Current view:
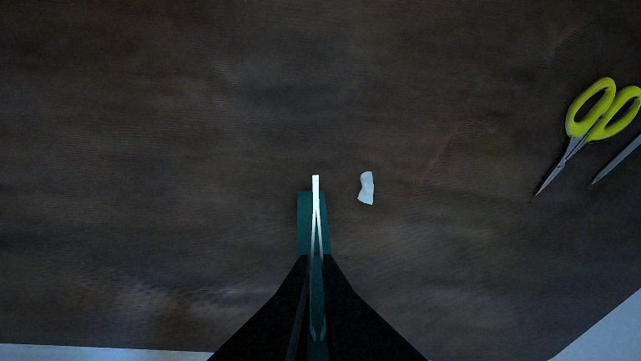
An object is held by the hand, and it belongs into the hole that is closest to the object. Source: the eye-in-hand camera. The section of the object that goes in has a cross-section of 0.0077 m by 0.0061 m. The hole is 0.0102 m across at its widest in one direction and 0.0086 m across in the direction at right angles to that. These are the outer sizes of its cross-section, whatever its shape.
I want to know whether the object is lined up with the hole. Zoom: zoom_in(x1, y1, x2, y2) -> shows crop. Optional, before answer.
zoom_in(260, 261, 360, 361)
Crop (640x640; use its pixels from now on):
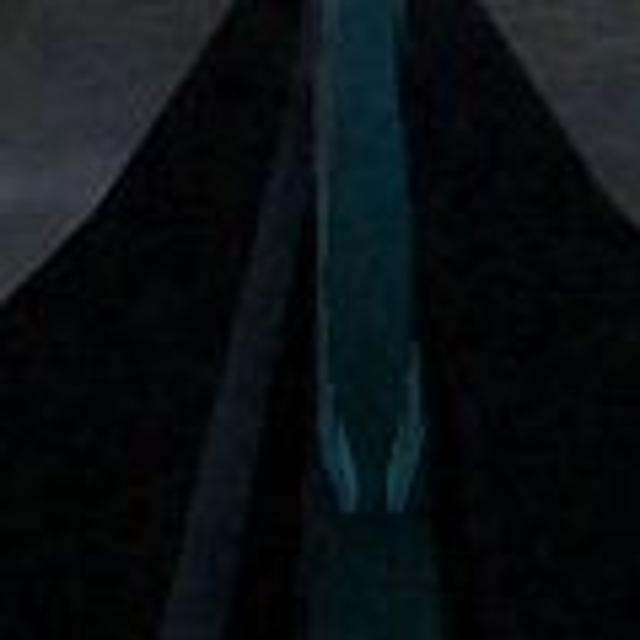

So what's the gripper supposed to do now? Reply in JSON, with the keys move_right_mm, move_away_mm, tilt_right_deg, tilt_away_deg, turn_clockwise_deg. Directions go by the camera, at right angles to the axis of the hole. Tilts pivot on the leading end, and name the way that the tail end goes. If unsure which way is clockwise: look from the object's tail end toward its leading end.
{"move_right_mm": 1.6, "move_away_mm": 4.1, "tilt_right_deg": 1, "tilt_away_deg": -8, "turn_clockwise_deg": -2}

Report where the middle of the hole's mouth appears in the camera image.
(394, 490)

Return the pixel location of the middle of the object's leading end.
(372, 495)

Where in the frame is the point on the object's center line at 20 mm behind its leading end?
(368, 296)

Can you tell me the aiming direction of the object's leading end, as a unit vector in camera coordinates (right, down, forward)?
[0.01, 0.91, 0.42]

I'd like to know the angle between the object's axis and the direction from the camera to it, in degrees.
35

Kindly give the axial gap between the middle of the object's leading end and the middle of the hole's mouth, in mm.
7.5

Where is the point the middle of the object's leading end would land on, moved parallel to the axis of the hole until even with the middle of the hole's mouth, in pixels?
(372, 548)

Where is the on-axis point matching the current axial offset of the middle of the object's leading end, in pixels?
(395, 437)
